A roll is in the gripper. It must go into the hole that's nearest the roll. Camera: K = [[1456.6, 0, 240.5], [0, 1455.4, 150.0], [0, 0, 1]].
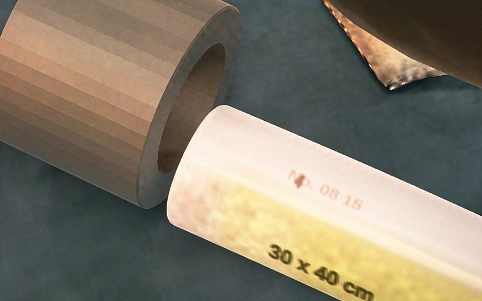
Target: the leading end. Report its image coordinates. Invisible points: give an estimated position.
(194, 162)
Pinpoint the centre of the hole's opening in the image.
(192, 109)
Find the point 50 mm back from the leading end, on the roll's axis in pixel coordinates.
(349, 232)
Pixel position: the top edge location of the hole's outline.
(221, 44)
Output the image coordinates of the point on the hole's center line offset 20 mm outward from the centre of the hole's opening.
(251, 135)
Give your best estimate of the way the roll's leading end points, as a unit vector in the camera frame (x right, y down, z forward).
[-0.89, -0.40, 0.20]
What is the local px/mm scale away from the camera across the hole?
0.9
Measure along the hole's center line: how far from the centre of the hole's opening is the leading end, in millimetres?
10.4 mm
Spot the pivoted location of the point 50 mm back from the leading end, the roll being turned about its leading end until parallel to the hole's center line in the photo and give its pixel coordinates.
(348, 233)
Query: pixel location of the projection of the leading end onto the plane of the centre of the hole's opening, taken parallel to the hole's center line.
(163, 148)
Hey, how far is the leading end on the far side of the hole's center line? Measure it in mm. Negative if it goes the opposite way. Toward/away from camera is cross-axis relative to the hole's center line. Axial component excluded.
-11.4
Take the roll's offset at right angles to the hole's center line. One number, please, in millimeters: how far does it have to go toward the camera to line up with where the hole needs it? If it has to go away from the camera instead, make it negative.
-11.4 mm
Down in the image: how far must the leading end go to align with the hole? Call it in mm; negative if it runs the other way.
-14.2
